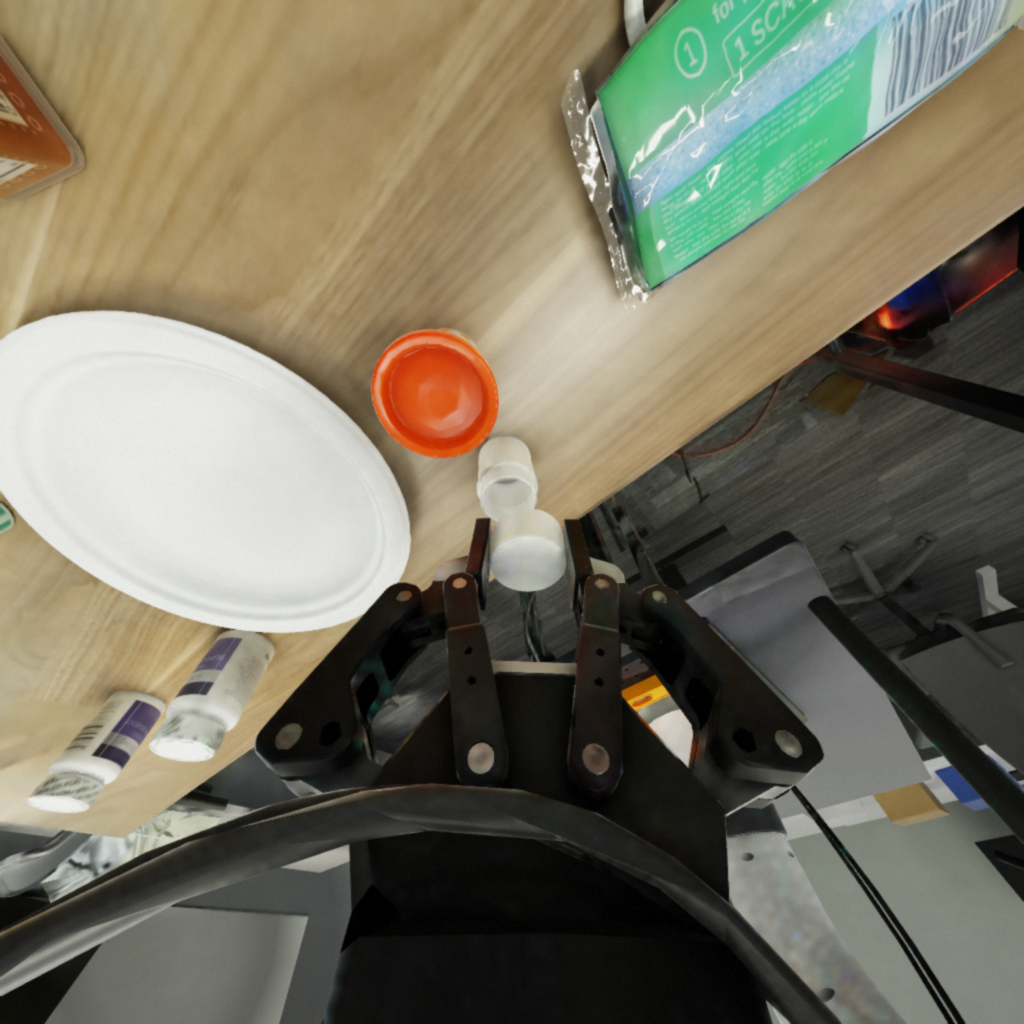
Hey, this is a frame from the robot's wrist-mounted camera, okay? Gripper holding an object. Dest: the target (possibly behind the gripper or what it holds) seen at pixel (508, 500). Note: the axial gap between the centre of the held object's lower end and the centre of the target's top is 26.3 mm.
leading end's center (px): [526, 536]
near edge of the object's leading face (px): [524, 507]
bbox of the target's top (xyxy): [480, 475, 537, 523]
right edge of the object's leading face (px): [562, 534]
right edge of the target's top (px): [537, 497]
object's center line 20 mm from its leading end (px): [528, 567]
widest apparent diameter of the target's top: 57 px
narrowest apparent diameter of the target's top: 48 px
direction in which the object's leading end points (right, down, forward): [0.01, -0.60, 0.80]
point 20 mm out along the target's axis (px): [510, 524]
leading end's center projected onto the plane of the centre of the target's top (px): [522, 504]
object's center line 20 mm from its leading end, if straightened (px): [530, 566]
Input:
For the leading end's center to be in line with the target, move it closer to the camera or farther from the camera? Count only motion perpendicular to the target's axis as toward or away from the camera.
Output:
closer
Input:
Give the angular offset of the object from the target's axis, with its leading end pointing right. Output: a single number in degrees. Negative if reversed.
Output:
3.6
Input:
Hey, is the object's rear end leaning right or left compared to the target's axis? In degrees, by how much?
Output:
left, 3.6°
